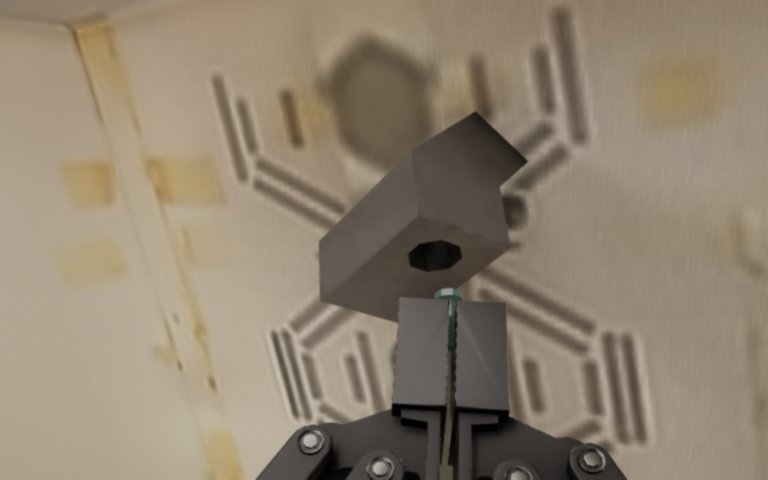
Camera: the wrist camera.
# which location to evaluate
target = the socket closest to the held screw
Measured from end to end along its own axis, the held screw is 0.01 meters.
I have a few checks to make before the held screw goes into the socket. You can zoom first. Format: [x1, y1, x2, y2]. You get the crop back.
[360, 210, 530, 380]
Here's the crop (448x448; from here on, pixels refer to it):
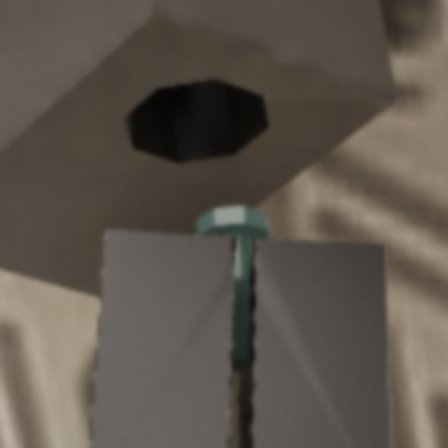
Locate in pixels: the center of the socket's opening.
[196, 122]
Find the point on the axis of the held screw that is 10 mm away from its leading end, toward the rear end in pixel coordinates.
[240, 365]
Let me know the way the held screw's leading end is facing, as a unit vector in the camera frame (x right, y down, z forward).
[0.00, -0.87, 0.50]
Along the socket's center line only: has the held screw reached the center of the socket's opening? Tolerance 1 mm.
No
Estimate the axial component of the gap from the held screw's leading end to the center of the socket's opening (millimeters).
7.2
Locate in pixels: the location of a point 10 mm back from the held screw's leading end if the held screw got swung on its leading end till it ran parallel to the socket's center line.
[250, 358]
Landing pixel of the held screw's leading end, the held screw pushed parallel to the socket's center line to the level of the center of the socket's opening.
[221, 122]
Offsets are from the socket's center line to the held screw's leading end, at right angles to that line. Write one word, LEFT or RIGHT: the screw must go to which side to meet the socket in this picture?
LEFT
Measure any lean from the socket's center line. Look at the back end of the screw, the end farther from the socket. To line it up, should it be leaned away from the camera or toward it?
Toward it
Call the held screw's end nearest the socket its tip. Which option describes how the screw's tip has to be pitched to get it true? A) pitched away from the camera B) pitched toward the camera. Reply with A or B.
A
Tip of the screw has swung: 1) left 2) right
2
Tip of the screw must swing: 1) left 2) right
1
